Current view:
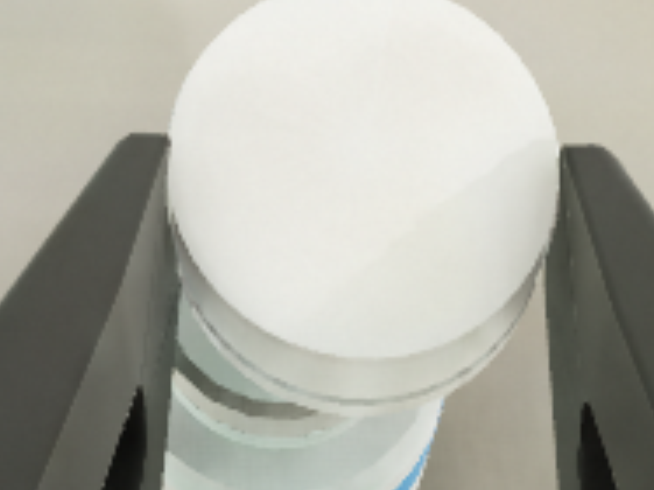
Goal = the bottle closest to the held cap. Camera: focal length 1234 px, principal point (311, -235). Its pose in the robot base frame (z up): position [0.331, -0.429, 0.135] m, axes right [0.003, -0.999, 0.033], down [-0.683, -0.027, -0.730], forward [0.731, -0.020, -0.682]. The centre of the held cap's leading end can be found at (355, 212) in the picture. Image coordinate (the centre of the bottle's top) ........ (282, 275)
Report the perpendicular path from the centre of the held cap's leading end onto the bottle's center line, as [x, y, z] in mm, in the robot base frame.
[-1.3, 5.3, 0.0]

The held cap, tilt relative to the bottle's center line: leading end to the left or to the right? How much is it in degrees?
Right, 1°

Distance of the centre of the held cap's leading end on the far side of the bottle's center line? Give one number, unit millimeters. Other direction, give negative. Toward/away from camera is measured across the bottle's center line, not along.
2

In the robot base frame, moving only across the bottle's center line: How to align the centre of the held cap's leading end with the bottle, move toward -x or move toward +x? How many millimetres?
-x, 1 mm

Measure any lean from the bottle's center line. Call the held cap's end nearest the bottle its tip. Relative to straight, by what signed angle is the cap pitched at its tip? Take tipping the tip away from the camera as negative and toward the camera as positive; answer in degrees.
-7°

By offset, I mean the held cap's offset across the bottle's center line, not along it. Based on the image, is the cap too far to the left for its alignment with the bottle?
No

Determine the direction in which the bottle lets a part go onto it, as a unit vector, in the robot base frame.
[0.00, 0.00, -1.00]

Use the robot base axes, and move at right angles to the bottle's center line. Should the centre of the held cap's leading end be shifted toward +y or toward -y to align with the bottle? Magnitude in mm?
+y, 5 mm
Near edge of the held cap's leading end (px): (343, 415)
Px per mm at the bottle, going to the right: 12.8
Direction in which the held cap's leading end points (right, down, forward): [-0.01, 0.64, 0.77]
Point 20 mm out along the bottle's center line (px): (287, 142)
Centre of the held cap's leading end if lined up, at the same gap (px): (284, 227)
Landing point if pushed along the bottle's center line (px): (350, 261)
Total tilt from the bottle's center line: 7°
